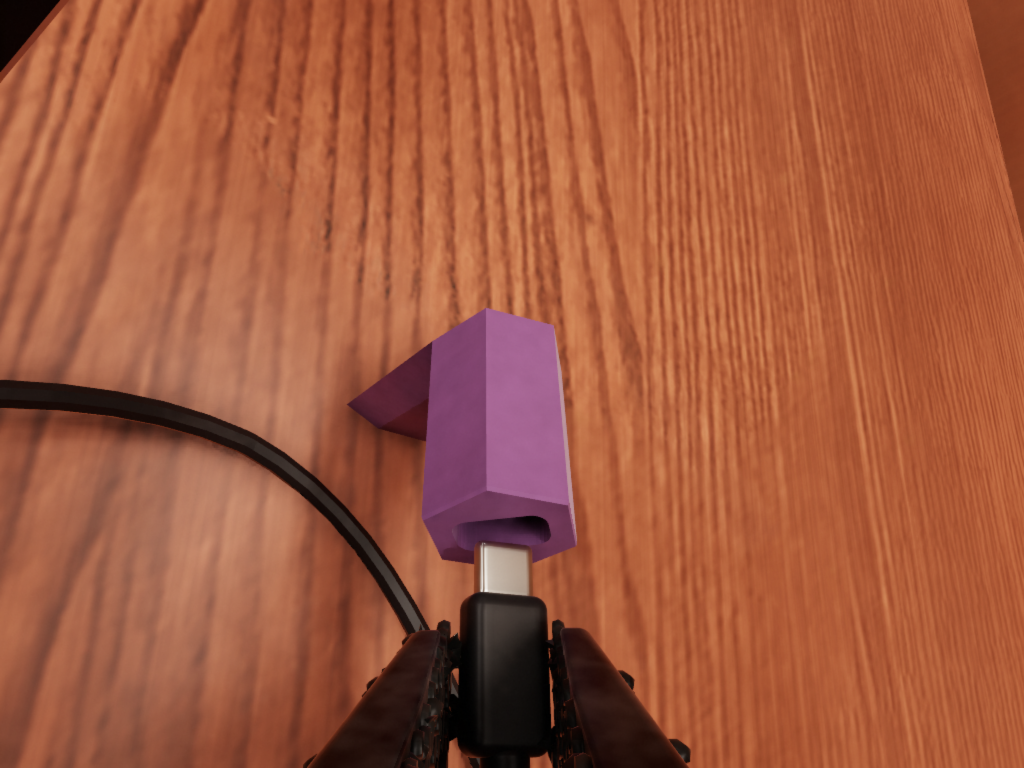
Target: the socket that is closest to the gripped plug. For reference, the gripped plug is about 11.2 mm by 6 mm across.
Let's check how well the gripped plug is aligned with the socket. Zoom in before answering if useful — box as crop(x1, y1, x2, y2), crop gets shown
crop(240, 328, 680, 768)
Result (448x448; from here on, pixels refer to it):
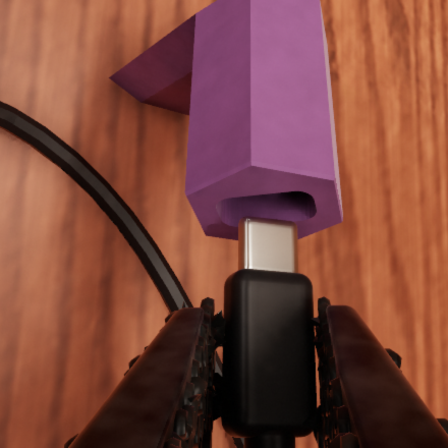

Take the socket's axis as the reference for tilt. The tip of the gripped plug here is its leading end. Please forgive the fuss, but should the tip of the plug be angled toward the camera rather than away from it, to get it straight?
No

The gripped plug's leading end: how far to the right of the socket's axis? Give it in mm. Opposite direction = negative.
0

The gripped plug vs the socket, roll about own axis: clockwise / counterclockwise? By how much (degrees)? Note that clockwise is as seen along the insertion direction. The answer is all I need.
Clockwise, 33.7°

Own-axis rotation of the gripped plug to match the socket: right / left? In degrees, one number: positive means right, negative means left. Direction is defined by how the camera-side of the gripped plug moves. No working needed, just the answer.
-33.7

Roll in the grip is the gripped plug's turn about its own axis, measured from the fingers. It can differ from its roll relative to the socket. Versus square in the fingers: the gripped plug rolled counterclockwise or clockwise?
Clockwise

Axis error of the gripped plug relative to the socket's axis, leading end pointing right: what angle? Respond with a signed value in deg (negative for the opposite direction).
+0.7

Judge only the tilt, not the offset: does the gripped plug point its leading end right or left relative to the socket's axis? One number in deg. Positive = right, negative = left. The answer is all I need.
+0.7

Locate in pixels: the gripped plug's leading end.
(268, 219)

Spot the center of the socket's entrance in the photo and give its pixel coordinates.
(266, 209)

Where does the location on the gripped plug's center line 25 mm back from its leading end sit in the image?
(269, 428)

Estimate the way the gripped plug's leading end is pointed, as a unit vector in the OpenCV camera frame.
[-0.01, -0.88, 0.47]

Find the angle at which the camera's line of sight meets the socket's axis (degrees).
60.8°

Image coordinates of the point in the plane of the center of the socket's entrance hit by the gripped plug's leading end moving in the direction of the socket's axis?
(268, 209)

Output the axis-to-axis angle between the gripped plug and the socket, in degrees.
12.8°
